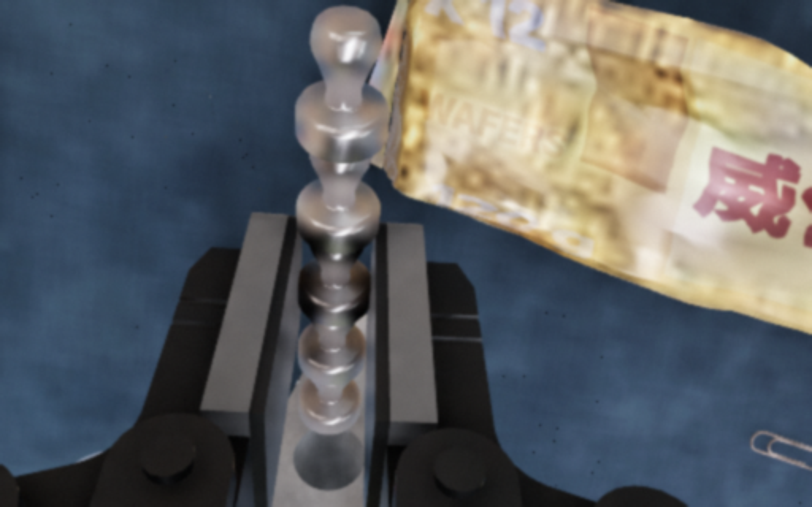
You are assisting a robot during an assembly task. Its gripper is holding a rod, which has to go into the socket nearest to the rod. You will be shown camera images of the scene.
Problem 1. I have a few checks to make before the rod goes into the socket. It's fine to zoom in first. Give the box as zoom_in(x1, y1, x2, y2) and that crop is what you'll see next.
zoom_in(130, 157, 480, 507)
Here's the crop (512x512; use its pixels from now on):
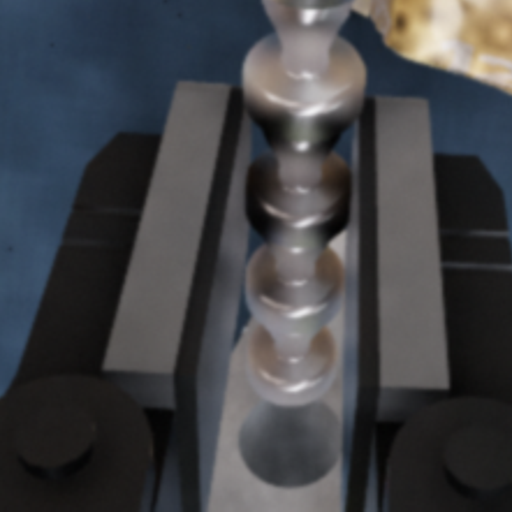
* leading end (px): (291, 368)
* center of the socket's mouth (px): (291, 438)
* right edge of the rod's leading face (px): (336, 369)
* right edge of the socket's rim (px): (343, 438)
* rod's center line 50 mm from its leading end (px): (304, 80)
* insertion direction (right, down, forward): [-0.08, 0.67, 0.74]
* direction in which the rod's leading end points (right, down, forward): [-0.10, 0.67, 0.74]
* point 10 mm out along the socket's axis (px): (292, 402)
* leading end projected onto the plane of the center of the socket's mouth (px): (289, 449)
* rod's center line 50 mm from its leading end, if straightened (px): (297, 77)
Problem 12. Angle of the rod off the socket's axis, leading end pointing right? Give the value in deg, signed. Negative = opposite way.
-0.7
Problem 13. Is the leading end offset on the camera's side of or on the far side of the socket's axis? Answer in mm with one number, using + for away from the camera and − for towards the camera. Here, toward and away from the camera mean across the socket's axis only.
-1.6
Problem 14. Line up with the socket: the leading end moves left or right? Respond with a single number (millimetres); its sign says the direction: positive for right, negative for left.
0.2
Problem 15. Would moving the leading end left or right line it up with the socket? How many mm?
right, 0.2 mm
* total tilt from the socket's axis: 0.8 deg
